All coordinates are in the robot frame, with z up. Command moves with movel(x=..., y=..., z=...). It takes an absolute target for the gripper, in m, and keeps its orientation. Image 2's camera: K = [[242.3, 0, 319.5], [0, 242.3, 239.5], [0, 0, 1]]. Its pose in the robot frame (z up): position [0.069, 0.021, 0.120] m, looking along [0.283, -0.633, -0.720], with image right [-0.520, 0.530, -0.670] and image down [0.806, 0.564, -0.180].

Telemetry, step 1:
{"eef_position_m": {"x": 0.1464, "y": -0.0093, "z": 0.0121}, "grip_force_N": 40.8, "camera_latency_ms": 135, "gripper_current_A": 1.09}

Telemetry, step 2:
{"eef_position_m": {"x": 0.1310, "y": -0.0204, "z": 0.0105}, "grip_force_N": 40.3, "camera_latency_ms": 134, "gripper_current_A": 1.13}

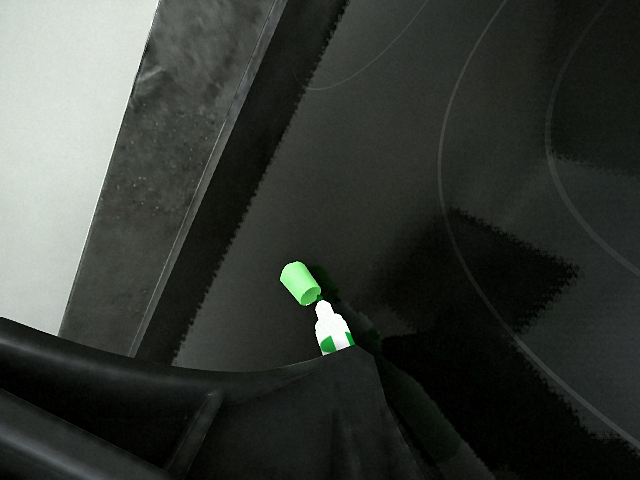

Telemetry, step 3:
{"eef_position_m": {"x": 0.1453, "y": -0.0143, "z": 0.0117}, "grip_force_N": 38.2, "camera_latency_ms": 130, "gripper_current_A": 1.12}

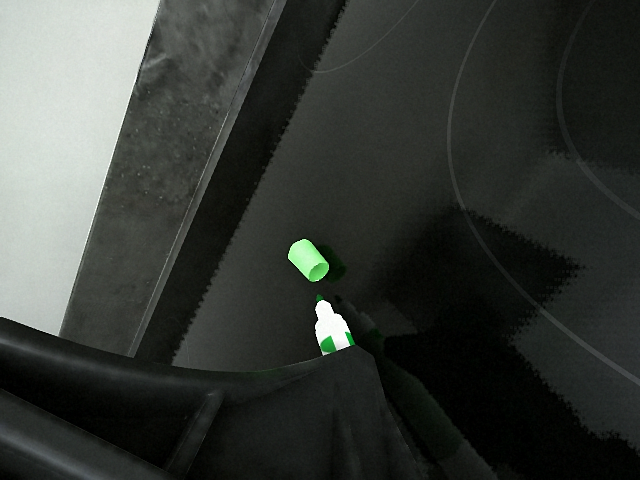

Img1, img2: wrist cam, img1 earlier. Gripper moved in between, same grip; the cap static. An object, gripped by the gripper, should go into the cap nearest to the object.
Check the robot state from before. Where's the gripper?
{"x": 0.1453, "y": -0.0143, "z": 0.0117}

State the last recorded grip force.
38.2 N
